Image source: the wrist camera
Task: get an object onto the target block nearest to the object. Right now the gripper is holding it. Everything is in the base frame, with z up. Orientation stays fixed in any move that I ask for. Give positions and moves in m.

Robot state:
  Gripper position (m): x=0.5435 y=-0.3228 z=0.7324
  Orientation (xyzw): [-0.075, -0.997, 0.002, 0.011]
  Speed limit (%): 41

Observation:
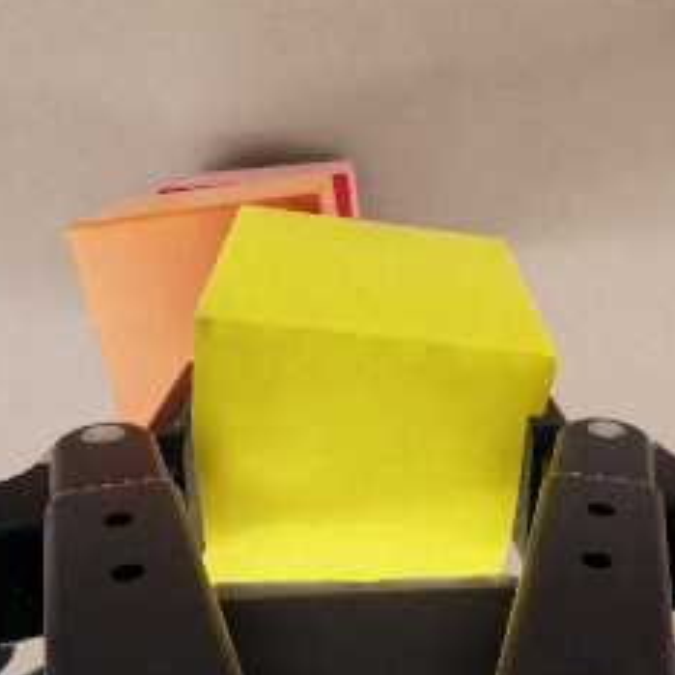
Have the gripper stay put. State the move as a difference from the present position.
x=0.0000 y=0.0000 z=0.0000
